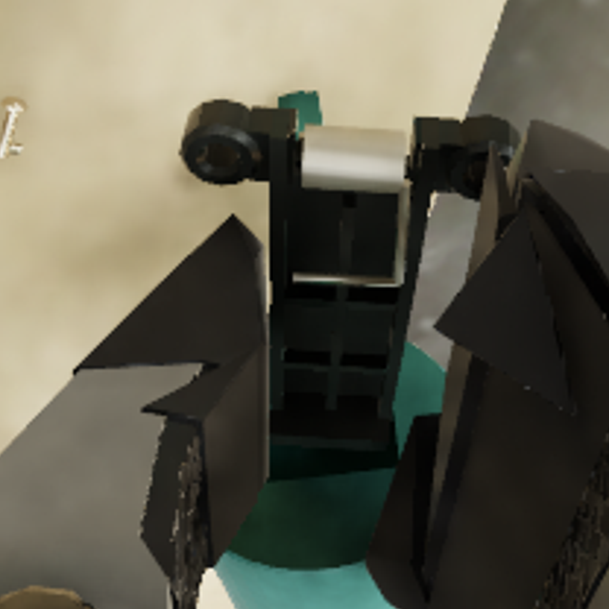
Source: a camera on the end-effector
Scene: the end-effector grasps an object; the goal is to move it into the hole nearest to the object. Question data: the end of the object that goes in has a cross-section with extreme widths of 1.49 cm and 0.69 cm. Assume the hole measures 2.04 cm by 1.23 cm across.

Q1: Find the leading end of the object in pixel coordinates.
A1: (329, 424)

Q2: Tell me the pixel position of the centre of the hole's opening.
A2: (317, 436)

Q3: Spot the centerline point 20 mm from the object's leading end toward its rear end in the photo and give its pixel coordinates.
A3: (338, 331)

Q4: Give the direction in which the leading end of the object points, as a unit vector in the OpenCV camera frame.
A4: [-0.01, 0.70, 0.71]

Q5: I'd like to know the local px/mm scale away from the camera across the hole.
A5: 6.2

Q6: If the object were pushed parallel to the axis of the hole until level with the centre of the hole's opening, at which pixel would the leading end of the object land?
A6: (332, 440)

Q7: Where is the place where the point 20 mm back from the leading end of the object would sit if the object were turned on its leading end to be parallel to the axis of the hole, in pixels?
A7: (305, 321)

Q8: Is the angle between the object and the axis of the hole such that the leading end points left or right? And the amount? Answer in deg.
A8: Left, 9°

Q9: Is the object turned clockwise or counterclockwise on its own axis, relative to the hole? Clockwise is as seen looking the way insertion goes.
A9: Clockwise

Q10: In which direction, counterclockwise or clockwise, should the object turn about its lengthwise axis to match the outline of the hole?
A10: Counterclockwise

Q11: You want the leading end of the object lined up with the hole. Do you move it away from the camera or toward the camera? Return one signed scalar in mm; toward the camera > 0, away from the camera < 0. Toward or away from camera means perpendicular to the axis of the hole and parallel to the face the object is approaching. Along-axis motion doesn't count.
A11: -1.1

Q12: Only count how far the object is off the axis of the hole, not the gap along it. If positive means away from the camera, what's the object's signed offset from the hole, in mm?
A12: -1.1 mm

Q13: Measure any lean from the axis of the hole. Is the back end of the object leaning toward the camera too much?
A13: Yes

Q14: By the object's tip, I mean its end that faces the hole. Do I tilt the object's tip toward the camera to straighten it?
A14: Yes.

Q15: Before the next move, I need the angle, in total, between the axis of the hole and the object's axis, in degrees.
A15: 11°
